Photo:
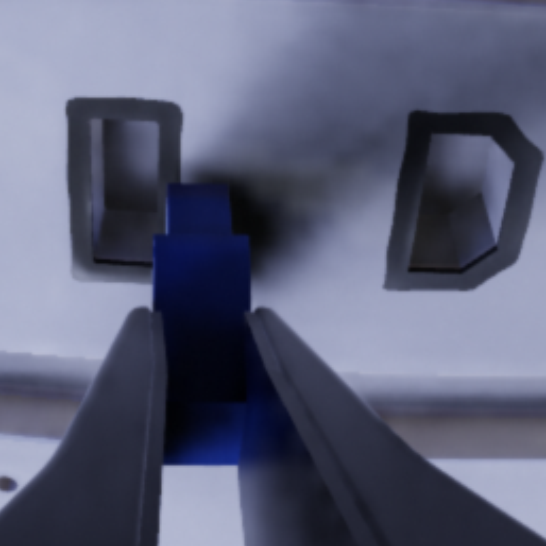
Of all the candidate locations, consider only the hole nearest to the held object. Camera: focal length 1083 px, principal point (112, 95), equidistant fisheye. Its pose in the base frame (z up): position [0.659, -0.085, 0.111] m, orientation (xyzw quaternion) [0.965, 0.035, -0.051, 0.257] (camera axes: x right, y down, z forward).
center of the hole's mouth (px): (124, 196)
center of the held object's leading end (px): (194, 248)
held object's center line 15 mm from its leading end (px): (198, 348)
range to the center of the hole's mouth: 11.8 cm
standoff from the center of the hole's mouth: 1 mm
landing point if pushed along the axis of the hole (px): (195, 241)

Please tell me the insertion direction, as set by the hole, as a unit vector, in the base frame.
[0.00, 0.00, -1.00]

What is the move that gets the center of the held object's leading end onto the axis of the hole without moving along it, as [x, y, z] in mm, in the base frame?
[-8.2, 5.2, 0.0]

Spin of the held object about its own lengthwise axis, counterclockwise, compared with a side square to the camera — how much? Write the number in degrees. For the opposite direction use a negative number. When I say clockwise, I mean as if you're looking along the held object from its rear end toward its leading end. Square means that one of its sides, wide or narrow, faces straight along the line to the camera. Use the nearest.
-3.6

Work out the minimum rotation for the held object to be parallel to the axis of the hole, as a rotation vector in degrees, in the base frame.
[-4, -5, 0]

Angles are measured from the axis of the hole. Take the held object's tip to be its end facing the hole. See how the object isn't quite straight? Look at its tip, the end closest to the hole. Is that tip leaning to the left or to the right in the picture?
Left

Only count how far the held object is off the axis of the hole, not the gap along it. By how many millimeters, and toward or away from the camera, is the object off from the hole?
5 mm away from the camera.

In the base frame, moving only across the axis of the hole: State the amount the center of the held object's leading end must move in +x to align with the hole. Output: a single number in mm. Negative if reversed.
-8

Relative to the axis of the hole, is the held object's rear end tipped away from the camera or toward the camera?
away
